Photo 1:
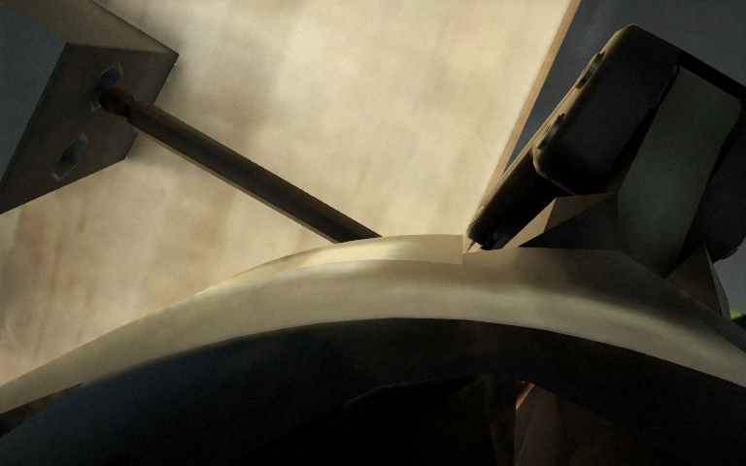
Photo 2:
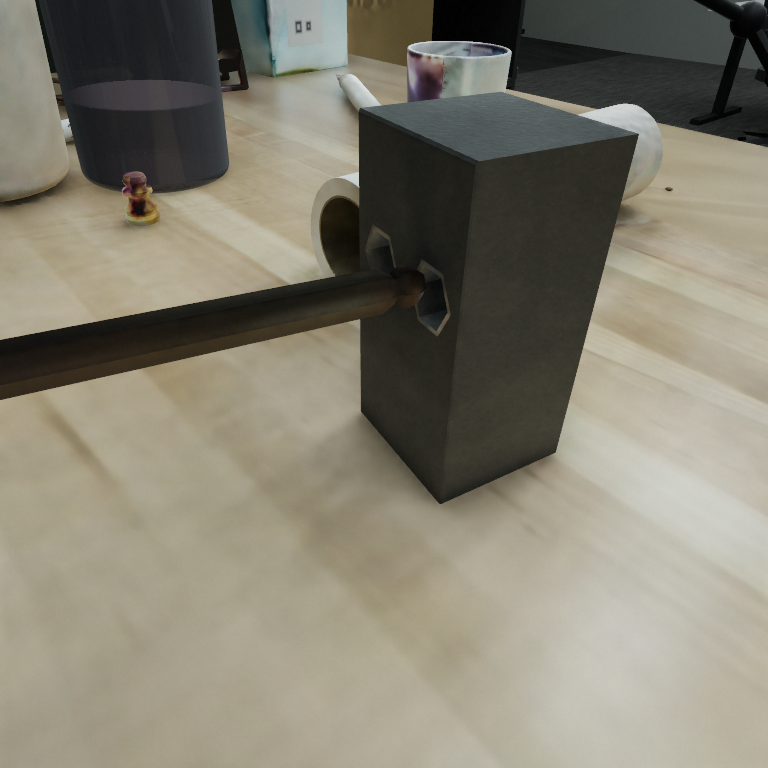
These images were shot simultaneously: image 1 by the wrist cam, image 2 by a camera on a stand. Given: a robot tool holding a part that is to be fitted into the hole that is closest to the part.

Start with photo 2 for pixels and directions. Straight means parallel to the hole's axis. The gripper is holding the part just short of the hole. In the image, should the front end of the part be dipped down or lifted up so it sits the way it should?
up
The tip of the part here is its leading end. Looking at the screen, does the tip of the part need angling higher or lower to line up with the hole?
Higher
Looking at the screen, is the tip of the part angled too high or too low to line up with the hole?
Too low
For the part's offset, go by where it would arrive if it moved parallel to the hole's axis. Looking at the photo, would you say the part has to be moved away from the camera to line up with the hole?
Yes
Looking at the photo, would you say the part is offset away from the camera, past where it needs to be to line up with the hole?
No
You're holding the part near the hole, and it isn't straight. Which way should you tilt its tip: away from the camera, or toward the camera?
toward
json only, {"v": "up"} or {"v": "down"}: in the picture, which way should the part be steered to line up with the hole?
{"v": "down"}
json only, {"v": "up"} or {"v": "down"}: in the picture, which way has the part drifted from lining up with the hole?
{"v": "up"}
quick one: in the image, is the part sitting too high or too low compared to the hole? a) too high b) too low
a
